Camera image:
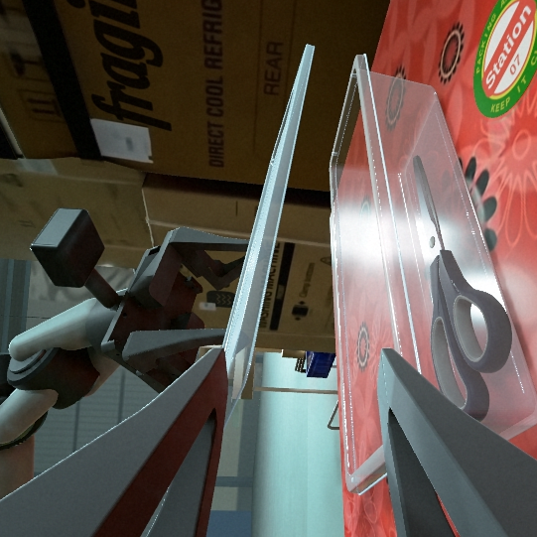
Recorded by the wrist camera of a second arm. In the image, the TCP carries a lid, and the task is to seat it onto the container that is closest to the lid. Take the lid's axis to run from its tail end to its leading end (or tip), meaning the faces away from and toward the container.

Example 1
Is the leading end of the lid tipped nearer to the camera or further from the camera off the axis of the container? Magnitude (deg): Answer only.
2 degrees further

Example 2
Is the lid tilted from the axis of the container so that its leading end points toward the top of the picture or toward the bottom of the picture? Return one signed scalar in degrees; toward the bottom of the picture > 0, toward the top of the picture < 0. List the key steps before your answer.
Leading end at [270, 216]
10 mm back along its center line: [255, 212]
If it were straight, that would be at [254, 215]
The difference has a component of 2.9 px toward the top of the picture
At about 1.54 px/mm, that's 2.9 / 1.54 = 1.9 mm
Its tail end leans asin(1.9 / 10) = 11° that way, so its leading end points toward the bottom of the picture
=> 11

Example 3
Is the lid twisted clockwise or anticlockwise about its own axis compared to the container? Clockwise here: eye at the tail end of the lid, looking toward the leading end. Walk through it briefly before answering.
Across its leading end, its midline runs from [251, 271] to [295, 143]
Matched to the container, that would run from [252, 267] to [294, 147]
So it's rolled about 4° anticlockwise
=> anticlockwise
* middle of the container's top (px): [352, 240]
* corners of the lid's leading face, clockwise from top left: [315, 43], [248, 379], [201, 477], [277, 161]
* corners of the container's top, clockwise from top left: [356, 49], [414, 438], [346, 496], [328, 165]
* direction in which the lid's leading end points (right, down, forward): [0.95, 0.27, 0.16]
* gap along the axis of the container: 54.7 mm
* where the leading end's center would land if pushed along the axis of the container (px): [351, 224]
